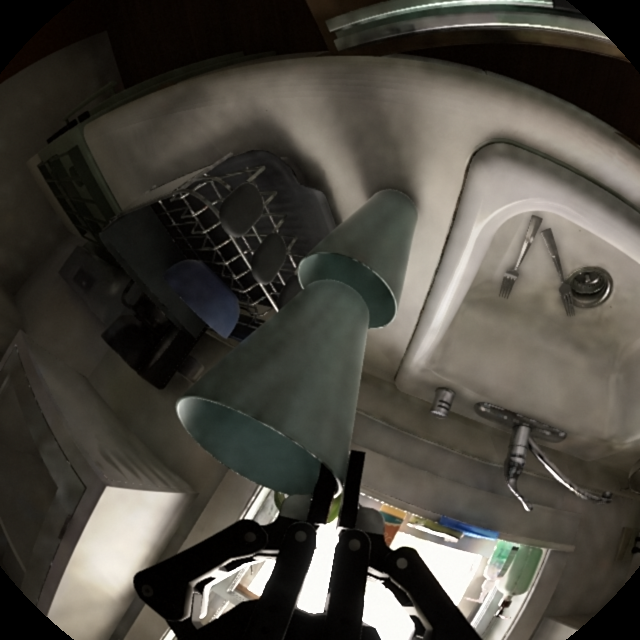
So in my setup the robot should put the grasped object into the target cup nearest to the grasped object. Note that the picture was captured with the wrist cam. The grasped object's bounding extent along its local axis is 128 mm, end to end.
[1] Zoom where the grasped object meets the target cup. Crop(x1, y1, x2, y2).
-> crop(120, 230, 490, 600)
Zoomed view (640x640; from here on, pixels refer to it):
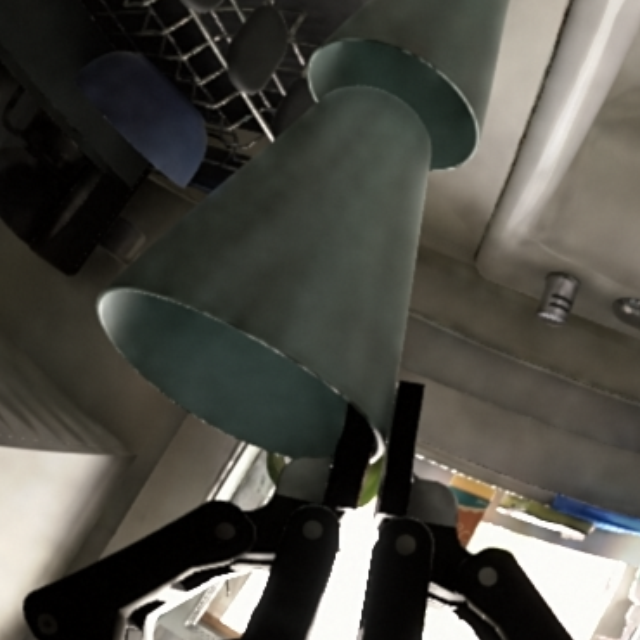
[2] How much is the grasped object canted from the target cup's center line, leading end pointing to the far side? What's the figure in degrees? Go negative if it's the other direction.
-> +22
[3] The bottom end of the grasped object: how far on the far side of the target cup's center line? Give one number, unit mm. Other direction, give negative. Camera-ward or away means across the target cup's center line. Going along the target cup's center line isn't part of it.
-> -0.5
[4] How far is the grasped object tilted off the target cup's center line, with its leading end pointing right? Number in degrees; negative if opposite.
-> -1
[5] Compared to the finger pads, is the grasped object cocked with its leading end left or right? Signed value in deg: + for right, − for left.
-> +8
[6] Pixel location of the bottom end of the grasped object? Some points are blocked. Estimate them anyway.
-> [369, 140]
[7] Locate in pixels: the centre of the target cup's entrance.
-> [389, 111]
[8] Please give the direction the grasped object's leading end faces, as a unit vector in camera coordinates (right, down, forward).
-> [0.34, -0.56, 0.75]
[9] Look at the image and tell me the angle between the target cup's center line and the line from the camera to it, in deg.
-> 56°
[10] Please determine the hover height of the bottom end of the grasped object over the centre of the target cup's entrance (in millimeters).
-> 19.3 mm
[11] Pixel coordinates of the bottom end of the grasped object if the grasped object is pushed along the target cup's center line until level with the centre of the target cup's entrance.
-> [387, 109]
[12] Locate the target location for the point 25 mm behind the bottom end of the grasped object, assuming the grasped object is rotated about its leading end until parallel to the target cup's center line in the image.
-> [342, 184]
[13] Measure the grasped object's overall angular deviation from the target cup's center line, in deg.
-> 22°
